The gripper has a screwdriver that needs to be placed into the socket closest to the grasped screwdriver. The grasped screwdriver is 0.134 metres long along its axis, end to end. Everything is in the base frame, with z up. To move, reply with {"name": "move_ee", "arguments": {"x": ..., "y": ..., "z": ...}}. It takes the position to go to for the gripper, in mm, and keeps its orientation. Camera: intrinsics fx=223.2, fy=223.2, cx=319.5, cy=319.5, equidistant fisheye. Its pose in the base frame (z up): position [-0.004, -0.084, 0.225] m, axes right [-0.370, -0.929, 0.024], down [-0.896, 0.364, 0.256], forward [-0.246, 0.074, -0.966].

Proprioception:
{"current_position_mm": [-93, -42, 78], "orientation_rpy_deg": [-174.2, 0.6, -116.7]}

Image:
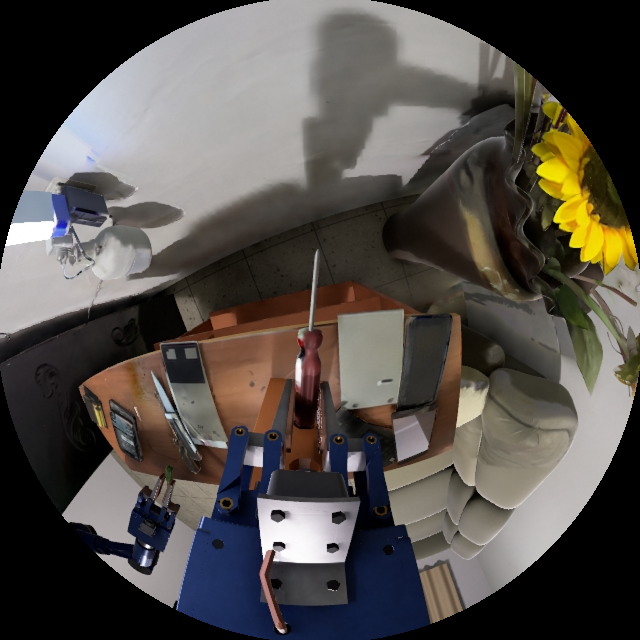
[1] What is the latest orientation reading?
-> [-174.2, 0.6, -116.7]
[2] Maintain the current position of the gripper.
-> {"name": "move_ee", "arguments": {"x": -93, "y": -42, "z": 78}}
